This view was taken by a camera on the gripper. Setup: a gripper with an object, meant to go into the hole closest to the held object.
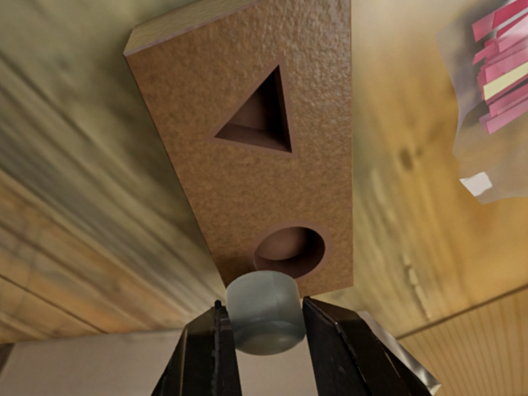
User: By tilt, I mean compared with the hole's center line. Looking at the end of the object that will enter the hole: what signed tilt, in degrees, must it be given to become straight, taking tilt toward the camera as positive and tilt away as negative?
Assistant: -8°
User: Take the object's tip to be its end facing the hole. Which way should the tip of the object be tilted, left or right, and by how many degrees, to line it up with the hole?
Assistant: Left, 4 degrees
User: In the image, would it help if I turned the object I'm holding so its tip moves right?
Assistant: No
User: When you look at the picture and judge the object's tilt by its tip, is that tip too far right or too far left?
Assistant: The tip is too far right.
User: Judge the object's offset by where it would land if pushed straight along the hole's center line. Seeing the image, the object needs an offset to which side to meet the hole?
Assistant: The right
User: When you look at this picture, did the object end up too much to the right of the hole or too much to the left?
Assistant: left
